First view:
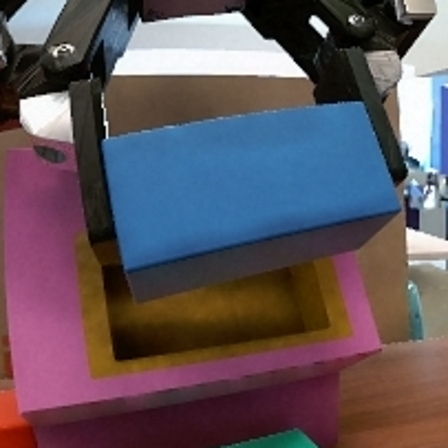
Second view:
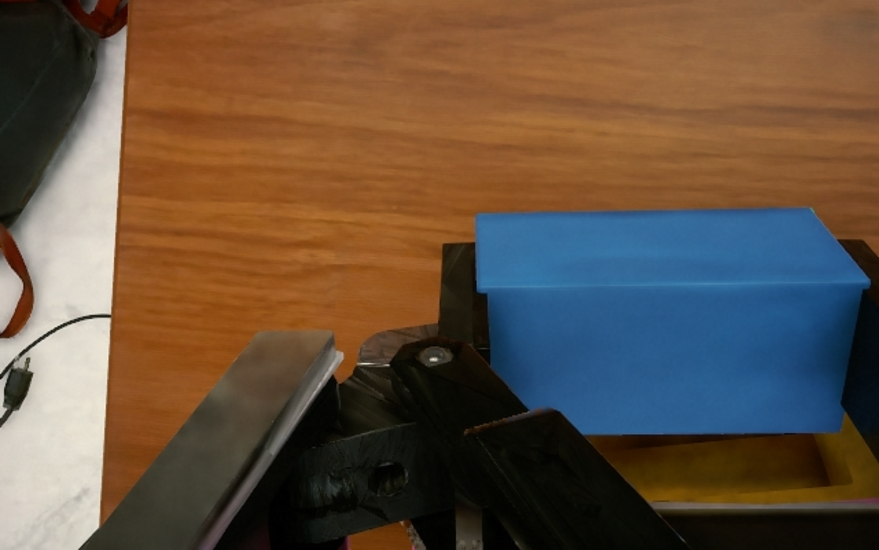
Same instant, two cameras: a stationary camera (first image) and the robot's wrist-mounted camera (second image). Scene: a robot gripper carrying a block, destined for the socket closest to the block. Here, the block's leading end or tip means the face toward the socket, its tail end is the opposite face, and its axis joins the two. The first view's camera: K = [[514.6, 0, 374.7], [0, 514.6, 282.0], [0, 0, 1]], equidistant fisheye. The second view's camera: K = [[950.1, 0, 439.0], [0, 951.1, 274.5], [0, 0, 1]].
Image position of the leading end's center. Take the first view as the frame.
[237, 222]
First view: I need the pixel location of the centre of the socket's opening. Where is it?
[218, 287]
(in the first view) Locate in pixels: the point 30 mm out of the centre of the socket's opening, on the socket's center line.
[249, 242]
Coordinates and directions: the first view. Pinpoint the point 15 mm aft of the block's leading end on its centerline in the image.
[246, 198]
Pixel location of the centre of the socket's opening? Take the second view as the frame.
[660, 438]
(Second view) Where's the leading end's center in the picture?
[644, 387]
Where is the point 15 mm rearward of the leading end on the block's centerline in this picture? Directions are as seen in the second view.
[650, 314]
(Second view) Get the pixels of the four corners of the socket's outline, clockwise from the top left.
[504, 401], [811, 369], [854, 484], [497, 514]
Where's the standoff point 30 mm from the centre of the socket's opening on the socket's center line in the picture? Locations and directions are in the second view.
[644, 314]
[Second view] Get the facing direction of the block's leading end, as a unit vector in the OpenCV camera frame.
[0.03, 0.89, 0.45]
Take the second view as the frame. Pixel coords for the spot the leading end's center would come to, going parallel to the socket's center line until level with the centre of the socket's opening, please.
[656, 474]
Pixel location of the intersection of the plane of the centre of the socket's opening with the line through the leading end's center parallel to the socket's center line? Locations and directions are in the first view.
[217, 255]
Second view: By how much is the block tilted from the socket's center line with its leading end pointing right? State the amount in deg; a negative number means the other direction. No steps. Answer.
-10
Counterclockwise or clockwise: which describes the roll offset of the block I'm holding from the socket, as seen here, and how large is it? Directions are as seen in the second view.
Counterclockwise, 5°.
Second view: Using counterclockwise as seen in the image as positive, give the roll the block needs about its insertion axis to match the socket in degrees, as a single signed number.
-5
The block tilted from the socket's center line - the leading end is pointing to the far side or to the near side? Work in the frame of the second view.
Near side
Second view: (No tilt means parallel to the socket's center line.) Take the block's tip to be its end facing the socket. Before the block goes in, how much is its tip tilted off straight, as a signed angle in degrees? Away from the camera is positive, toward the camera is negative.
-5°
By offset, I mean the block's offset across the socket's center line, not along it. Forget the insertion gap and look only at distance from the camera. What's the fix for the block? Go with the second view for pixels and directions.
Move it away from the camera.
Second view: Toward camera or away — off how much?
9.7 mm toward the camera.
